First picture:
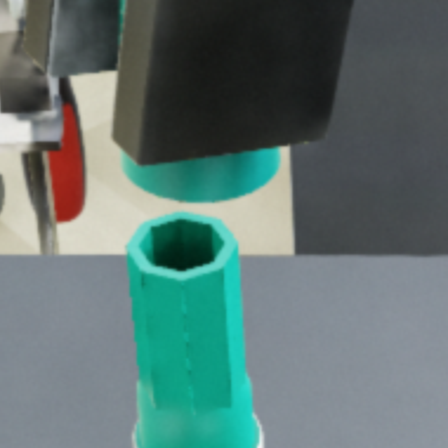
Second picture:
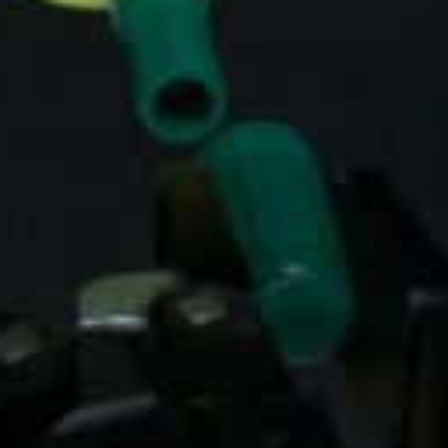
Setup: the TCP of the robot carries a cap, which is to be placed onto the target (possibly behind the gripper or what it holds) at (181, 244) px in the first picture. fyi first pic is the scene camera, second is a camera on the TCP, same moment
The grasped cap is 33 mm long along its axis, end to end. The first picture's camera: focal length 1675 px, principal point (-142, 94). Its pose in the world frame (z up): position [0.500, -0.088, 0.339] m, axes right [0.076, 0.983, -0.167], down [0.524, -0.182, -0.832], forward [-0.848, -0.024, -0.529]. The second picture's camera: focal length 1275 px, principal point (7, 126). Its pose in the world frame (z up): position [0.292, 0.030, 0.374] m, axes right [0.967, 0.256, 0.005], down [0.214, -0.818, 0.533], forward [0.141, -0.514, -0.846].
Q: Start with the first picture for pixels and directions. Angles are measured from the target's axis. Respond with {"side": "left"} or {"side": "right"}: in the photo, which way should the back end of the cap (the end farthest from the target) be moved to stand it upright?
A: {"side": "left"}
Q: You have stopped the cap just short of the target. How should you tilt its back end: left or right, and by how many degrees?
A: Left, 3°
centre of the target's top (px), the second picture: (183, 106)
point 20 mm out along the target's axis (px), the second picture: (201, 183)
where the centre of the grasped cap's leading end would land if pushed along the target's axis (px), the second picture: (233, 111)
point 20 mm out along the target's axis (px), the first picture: (169, 104)
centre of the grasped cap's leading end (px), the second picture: (252, 176)
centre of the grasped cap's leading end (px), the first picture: (198, 160)
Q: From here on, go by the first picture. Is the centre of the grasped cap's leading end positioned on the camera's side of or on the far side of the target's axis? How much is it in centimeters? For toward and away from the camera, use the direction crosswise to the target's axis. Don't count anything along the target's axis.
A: 0.70 cm to the camera's side
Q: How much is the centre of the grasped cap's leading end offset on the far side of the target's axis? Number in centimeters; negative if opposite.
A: -0.70
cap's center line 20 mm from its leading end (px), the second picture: (276, 258)
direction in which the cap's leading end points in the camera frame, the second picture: [0.02, -0.47, 0.88]
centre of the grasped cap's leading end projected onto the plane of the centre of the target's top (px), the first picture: (207, 281)
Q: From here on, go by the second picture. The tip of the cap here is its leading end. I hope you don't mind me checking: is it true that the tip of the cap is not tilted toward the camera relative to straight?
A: Yes
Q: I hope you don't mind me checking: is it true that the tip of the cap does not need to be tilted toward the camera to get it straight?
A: No
